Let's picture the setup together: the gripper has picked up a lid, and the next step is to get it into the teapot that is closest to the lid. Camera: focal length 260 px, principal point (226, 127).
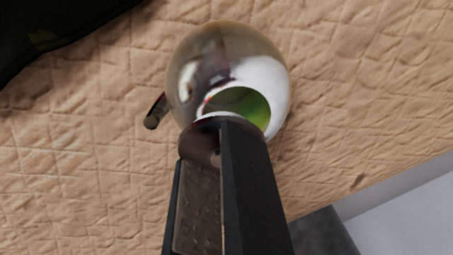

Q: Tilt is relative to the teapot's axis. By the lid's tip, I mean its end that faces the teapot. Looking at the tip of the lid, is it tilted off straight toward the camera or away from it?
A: Toward
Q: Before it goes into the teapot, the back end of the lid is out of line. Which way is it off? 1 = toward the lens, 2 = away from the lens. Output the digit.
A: 2
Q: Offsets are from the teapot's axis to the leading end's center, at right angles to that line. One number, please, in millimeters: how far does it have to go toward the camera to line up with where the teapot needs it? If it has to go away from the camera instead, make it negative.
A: +2.8 mm
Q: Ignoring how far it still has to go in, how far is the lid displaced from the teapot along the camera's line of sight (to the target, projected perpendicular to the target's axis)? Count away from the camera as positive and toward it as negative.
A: +2.8 mm
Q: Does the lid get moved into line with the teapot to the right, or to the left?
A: right
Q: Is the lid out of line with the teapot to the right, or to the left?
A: left
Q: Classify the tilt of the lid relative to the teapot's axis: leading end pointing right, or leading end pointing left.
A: right
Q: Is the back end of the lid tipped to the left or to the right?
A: left
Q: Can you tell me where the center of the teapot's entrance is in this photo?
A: (236, 118)
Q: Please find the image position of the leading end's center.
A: (221, 135)
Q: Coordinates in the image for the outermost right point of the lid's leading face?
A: (253, 131)
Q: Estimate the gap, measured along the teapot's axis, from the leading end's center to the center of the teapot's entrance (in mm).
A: 9.0 mm
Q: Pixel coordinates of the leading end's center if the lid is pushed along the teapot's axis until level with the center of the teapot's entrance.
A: (219, 127)
